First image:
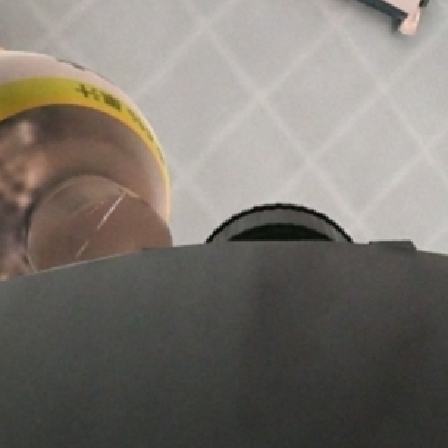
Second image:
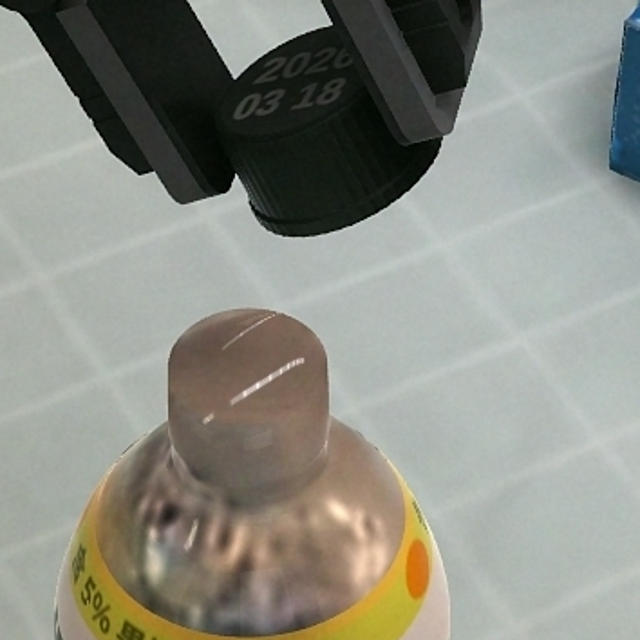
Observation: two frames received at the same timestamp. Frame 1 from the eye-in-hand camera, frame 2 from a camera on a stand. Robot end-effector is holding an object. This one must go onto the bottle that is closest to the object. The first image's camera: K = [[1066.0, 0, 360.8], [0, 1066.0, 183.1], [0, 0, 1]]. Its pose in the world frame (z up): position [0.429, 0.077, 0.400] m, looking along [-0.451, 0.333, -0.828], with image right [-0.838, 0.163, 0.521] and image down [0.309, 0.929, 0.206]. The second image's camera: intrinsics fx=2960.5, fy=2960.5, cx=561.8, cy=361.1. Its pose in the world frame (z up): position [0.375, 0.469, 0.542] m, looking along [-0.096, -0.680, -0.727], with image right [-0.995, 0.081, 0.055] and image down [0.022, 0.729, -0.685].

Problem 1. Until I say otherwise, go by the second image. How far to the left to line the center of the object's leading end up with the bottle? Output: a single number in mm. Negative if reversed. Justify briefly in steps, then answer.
Leading end at (349, 170), bottle at (247, 365)
Gap along the axis ≈ 41.4 mm
Pushed straight on, it lands at (348, 364)
Its miss has a component of 100.7 px to the right
Scale that way ≈ 6.43 px/mm
Offset = 100.7 / 6.43 = 15.7 mm
Answer: 15.7
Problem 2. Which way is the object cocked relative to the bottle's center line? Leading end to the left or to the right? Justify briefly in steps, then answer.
Leading end at (349, 170)
10 mm back along its center line: (319, 117)
If it were straight, that would be at (349, 119)
The difference has a component of 29.6 px to the left
At about 6.96 px/mm, that's 29.6 / 6.96 = 4.3 mm
Its rear end leans asin(4.3 / 10) = 25° that way, so its leading end points to the right
Answer: right
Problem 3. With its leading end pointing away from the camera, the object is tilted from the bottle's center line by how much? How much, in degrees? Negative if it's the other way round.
-11
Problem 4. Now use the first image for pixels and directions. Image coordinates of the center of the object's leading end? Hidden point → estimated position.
(279, 290)
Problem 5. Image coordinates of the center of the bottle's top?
(113, 256)
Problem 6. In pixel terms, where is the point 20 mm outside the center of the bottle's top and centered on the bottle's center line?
(149, 285)
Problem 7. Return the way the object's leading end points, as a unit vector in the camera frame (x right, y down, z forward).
[-0.08, -0.14, 0.99]
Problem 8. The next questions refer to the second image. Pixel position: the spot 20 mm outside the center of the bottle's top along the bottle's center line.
(244, 274)
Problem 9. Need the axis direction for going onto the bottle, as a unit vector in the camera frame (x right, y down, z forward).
[-0.05, 0.68, 0.73]
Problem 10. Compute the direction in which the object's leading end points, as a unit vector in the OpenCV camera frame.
[0.39, 0.73, 0.56]
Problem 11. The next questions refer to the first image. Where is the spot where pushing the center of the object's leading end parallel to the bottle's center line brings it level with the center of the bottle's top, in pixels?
(186, 231)
